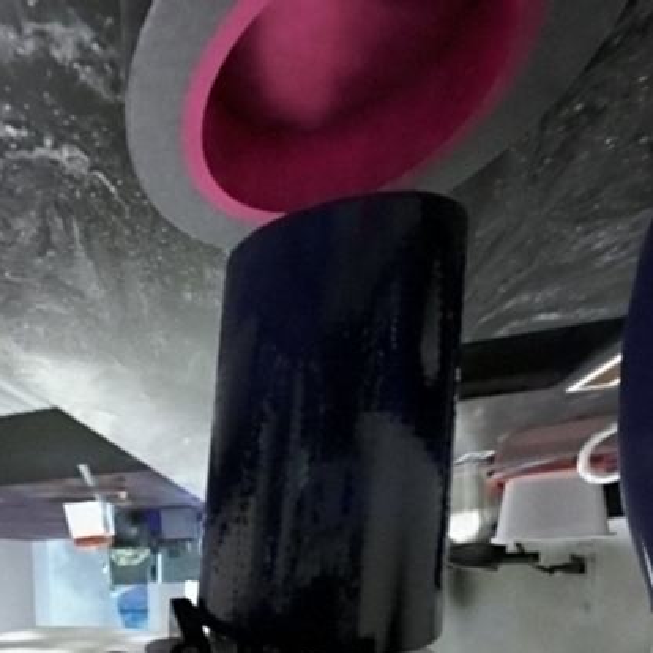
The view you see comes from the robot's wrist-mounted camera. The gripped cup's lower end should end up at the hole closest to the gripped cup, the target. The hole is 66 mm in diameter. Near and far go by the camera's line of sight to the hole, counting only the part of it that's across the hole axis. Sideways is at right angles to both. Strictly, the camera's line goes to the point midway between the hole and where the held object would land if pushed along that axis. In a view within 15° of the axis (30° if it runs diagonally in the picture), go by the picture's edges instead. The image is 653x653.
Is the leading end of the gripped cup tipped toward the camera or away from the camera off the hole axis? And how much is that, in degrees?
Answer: 12 deg toward
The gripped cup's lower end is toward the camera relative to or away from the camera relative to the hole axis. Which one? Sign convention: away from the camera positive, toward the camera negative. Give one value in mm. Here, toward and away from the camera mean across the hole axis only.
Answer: 16.6
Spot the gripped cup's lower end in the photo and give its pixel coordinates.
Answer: [337, 245]
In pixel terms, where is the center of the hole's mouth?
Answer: [340, 110]
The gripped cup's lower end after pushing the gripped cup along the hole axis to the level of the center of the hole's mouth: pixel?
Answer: [337, 164]
